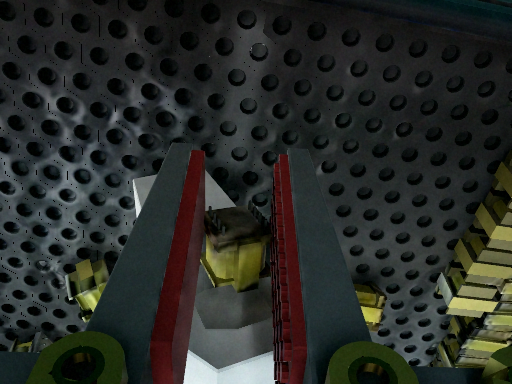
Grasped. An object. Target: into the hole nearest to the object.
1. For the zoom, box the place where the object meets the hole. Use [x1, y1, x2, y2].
[120, 170, 320, 370]
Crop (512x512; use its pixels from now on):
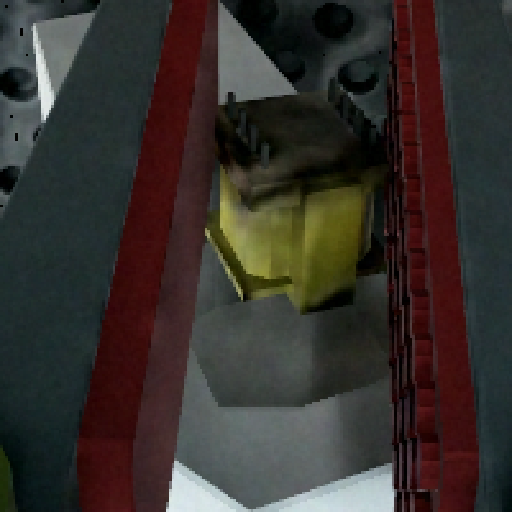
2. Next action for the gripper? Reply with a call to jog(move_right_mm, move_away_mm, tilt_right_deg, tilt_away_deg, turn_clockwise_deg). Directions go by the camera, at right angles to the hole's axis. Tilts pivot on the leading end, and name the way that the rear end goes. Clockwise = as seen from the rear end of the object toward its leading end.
jog(-0.2, -5.4, -1, -8, -2)
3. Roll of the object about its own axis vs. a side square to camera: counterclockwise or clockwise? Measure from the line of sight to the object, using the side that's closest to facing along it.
Counterclockwise
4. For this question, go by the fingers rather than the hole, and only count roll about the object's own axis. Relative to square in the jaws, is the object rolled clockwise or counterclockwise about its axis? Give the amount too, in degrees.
22° counterclockwise
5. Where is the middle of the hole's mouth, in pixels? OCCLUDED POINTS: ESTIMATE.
(290, 306)
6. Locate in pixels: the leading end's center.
(293, 256)
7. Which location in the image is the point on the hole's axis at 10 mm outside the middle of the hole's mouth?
(292, 227)
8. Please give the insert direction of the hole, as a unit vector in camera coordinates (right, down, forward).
[-0.05, 0.82, 0.57]
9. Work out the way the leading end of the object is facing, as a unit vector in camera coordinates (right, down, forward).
[-0.06, 0.89, 0.45]
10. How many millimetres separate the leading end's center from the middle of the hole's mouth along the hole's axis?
1.3 mm
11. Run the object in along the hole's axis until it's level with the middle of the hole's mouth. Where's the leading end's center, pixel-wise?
(293, 266)
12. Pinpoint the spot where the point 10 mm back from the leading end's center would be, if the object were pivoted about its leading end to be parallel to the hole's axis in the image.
(296, 178)
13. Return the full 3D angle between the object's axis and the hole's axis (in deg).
8
